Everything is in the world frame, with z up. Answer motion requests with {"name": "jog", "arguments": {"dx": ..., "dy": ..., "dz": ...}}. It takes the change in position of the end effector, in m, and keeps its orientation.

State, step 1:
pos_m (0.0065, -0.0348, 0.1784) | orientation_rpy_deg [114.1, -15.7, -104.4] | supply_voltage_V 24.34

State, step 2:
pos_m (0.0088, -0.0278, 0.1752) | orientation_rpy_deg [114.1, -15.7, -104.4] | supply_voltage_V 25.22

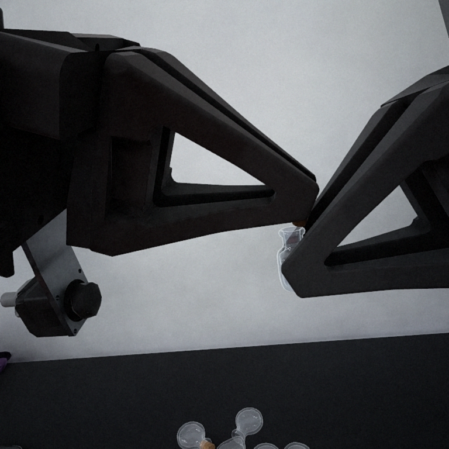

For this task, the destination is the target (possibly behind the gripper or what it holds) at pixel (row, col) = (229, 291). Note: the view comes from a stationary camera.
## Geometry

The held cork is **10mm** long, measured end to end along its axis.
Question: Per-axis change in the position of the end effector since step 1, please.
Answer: (0.0023, 0.0070, -0.0032)
